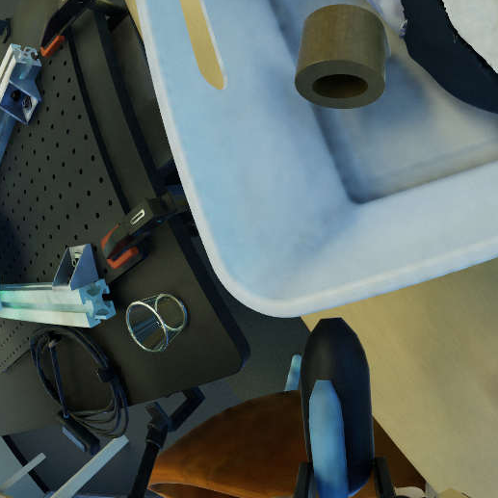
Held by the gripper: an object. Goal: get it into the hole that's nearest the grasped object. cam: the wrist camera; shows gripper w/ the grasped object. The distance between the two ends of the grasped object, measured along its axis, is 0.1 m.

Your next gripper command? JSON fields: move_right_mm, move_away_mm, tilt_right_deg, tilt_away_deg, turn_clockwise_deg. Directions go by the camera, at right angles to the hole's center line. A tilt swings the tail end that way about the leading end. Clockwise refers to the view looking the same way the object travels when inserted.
{"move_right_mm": -1.7, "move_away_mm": 3.0, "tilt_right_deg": -6, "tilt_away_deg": 0, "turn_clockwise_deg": 0}
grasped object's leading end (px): (331,317)
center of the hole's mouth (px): (339,86)
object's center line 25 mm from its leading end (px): (334,369)
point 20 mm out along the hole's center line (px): (337,117)
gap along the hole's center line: 125 mm
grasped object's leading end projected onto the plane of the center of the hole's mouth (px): (342,84)
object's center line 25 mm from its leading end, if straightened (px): (329,369)
